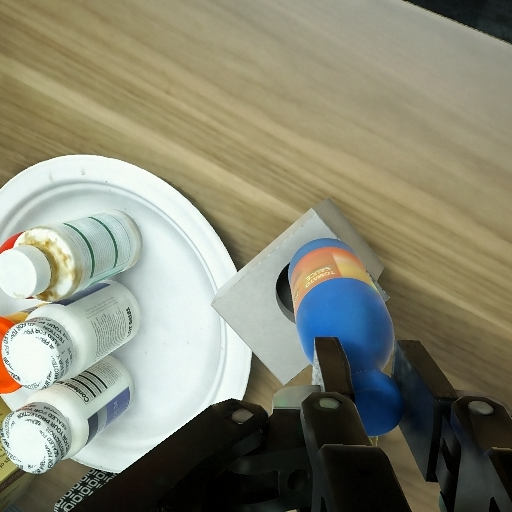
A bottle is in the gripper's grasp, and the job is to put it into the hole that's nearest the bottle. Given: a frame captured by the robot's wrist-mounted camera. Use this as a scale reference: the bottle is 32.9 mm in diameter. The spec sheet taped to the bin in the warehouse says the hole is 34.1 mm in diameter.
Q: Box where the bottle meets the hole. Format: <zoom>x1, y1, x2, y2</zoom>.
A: <zoom>170, 170, 420, 420</zoom>
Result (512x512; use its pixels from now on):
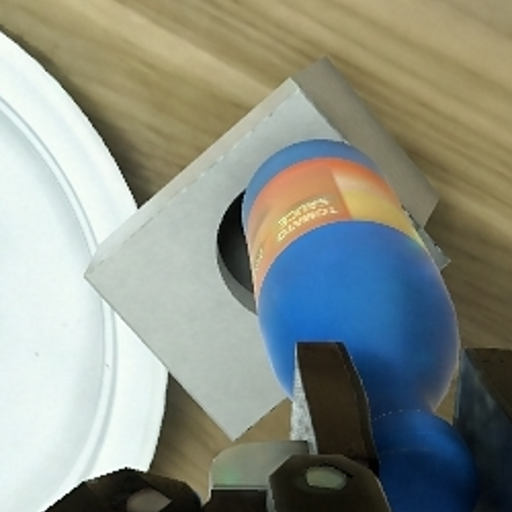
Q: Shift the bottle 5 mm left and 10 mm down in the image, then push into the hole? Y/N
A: No. Swing the bottle's rear end 2° left and 10° up in the image, pivoting on its leading end. Then make that move, and guide it straight in.
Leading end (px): (317, 210)
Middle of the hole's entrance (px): (293, 249)
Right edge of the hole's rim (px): (371, 249)
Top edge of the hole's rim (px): (294, 172)
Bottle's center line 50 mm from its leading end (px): (351, 306)
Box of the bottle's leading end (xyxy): [241, 137, 393, 281]
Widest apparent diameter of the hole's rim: 155 px
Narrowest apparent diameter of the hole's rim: 151 px
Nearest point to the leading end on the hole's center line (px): (294, 254)
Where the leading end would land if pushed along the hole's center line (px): (315, 206)
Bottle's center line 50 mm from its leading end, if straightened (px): (340, 260)
